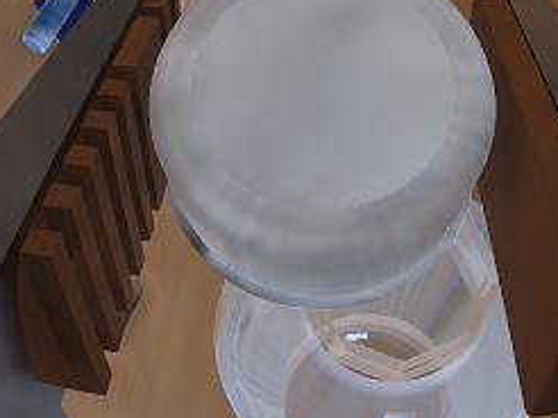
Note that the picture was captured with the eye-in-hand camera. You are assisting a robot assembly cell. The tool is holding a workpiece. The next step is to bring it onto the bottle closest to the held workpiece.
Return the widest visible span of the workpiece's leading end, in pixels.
303

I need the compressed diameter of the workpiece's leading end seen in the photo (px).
279

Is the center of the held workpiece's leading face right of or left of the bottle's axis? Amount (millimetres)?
10 mm left

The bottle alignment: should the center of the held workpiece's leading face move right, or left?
Right

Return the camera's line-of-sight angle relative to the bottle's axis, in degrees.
16

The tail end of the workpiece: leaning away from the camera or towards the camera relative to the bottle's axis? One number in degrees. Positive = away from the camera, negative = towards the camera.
-4

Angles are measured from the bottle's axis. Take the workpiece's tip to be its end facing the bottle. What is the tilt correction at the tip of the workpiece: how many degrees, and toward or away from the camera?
4° toward the camera

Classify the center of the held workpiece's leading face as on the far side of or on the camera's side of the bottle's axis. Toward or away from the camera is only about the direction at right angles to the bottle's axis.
Far side

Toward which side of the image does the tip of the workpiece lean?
Left

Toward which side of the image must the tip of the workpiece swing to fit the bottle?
Right

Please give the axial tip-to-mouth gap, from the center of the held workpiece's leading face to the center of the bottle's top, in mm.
22

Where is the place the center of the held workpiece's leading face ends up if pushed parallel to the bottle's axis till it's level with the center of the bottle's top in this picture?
(325, 230)

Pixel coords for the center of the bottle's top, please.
(402, 276)

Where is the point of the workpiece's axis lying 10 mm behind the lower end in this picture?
(322, 118)

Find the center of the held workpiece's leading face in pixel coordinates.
(320, 159)

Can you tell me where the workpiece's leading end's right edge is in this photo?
(471, 170)
